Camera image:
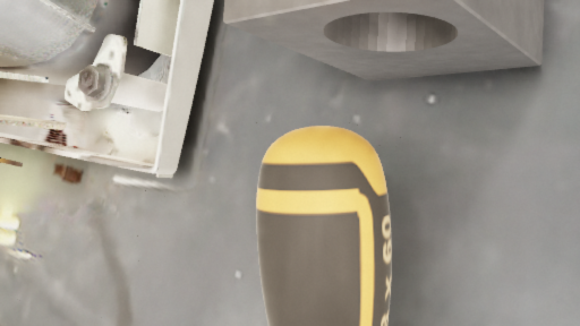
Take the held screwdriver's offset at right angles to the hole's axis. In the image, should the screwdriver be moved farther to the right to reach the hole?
Yes

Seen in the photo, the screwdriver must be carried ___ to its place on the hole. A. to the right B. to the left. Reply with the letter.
A

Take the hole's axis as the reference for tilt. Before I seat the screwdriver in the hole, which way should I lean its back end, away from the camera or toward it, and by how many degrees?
Toward the camera, by 8 degrees.

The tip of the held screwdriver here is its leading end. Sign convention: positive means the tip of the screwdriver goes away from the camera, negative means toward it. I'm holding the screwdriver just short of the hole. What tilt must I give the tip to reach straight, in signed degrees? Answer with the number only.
8

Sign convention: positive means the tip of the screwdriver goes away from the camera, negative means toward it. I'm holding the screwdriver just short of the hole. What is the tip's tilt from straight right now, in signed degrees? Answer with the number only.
-8

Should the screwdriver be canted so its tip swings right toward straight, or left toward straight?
Right

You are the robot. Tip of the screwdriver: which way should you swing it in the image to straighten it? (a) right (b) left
a

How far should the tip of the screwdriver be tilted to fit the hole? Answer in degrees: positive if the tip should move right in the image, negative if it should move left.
+5°

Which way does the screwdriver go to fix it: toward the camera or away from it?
Away from the camera, 9 mm.
